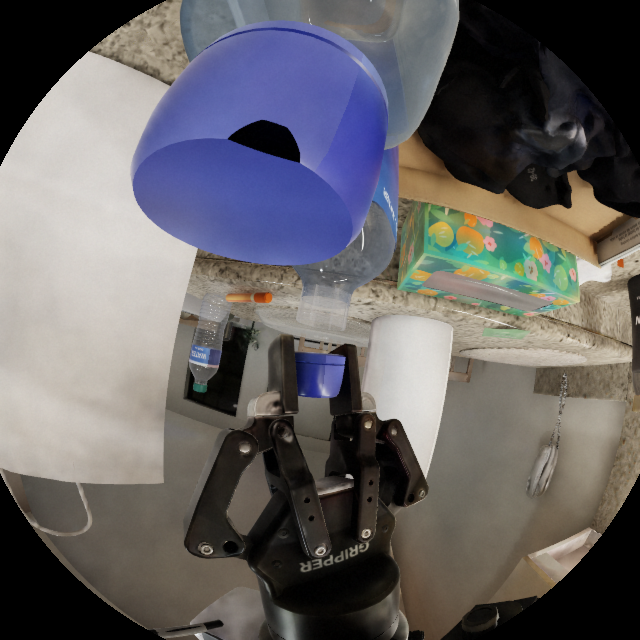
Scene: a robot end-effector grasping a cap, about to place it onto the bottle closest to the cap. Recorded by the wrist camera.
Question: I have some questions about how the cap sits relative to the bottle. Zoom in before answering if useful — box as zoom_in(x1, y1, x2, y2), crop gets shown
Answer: zoom_in(260, 300, 390, 430)
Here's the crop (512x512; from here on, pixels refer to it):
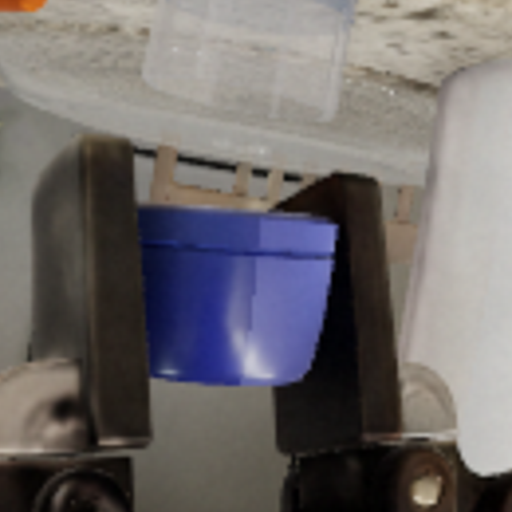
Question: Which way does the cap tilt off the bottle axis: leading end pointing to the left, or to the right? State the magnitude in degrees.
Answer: left, 7°
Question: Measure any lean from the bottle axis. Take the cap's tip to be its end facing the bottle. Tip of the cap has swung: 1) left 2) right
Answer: 1
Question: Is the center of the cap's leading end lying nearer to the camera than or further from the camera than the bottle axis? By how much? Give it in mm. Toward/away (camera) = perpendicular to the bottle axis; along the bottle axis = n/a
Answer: Can't tell exactly from this view: probably between 3.0 mm nearer and 13.0 mm further. I'd look again from closer, or from another side.
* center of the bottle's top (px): (239, 99)
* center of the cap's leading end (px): (218, 210)
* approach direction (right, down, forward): [0.19, -0.97, 0.15]
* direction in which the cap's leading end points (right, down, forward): [0.07, -0.98, 0.17]
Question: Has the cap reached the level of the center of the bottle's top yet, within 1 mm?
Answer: no
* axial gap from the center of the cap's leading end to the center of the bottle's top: 14.2 mm
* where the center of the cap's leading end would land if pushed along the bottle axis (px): (238, 106)
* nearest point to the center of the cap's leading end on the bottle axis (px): (218, 209)
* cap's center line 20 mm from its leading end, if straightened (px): (190, 356)
